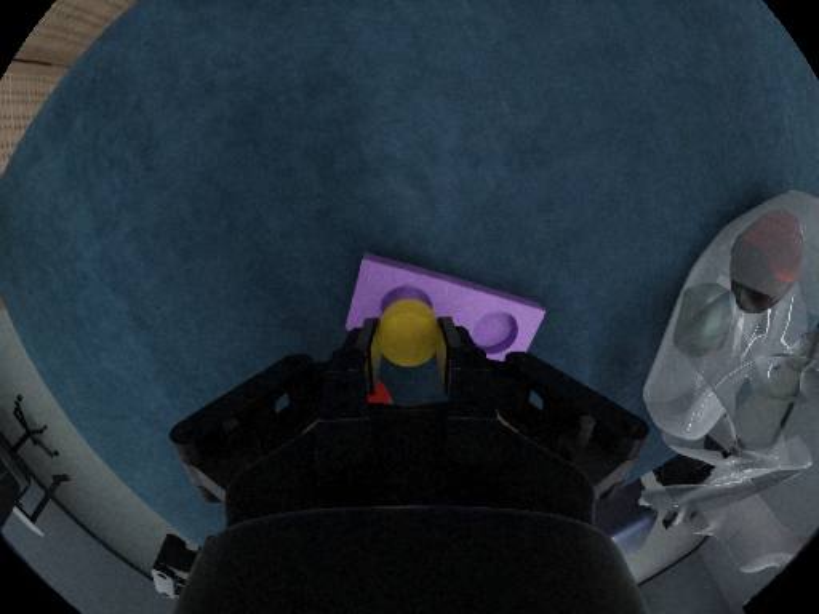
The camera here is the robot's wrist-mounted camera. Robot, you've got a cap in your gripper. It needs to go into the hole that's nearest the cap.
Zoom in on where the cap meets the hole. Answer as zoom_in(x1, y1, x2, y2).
zoom_in(300, 220, 460, 380)
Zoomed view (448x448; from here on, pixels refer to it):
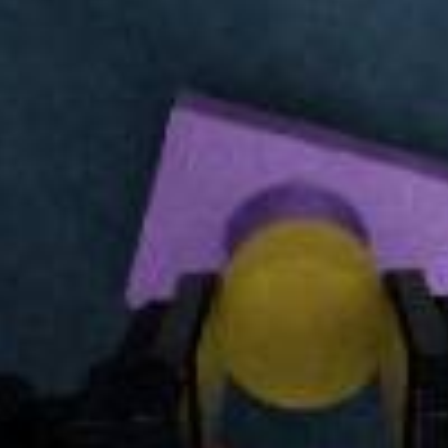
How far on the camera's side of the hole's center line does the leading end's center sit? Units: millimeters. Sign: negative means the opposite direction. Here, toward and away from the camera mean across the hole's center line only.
4.6
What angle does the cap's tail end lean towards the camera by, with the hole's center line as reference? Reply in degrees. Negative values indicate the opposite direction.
2
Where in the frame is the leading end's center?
[303, 292]
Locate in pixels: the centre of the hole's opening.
[294, 251]
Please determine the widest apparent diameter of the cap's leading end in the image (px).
158
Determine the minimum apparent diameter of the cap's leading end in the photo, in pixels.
143
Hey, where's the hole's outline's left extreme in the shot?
[221, 260]
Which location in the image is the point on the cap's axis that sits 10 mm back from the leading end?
[302, 316]
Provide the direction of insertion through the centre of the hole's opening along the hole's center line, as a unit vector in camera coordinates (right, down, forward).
[-0.06, -0.39, 0.92]
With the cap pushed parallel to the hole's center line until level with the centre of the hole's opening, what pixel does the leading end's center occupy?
[295, 231]
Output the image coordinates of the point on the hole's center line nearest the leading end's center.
[302, 315]
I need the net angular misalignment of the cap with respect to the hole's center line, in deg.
4
